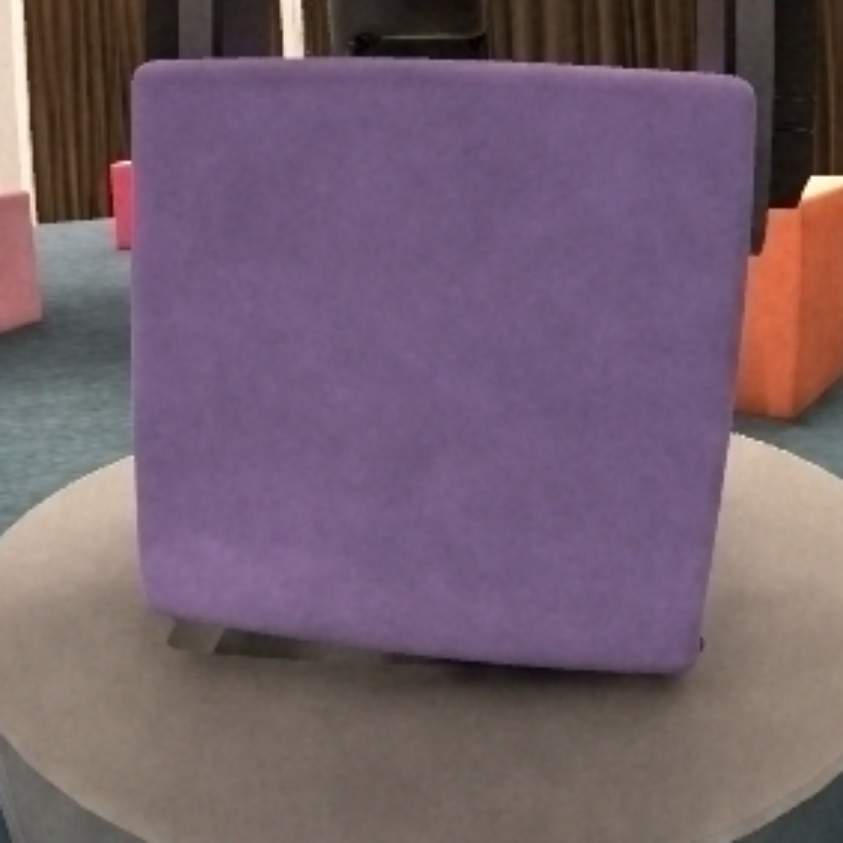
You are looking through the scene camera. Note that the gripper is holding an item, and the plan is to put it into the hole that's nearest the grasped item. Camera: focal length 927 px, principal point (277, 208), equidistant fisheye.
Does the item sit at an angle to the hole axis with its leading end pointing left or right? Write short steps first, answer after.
Leading end at (444, 540)
50 mm back along its center line: (461, 216)
If it were straight, that would be at (438, 216)
The difference has a component of 23.0 px right
At about 7.04 px/mm, that's 23.0 / 7.04 = 3.3 mm
Its tail end leans asin(3.3 / 50) = 4° that way, so its leading end points left
Final answer: Left

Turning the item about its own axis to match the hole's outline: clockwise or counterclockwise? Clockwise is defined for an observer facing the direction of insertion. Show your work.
Across its leading end, its midline runs from (229, 514) to (668, 554)
Matched to the hole, that would run from (224, 521) to (665, 546)
So it's rolled about 4° clockwise
Final answer: Counterclockwise

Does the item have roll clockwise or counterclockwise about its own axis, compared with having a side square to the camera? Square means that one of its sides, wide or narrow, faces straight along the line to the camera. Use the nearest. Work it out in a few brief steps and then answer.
Across its leading end, its midline runs from (229, 514) to (668, 554)
Square to the camera, that would run from (223, 522) to (665, 545)
So it's rolled about 5° clockwise
Final answer: Clockwise

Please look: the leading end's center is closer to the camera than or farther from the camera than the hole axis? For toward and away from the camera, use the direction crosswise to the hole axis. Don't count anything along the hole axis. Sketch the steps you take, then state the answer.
Leading end at (444, 540), hole at (445, 541)
Gap along the axis ≈ 3.9 mm
Pushed straight in, it lands at (444, 562)
Its miss has a component of 20.4 px closer to the camera
Scale that way ≈ 2.83 px/mm
Offset = 20.4 / 2.83 = 7.2 mm
Final answer: Closer

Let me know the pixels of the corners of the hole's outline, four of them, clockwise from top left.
(274, 459), (632, 455), (712, 656), (160, 648)

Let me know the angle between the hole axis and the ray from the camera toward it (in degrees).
63

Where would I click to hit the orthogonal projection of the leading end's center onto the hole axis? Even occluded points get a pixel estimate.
(445, 520)
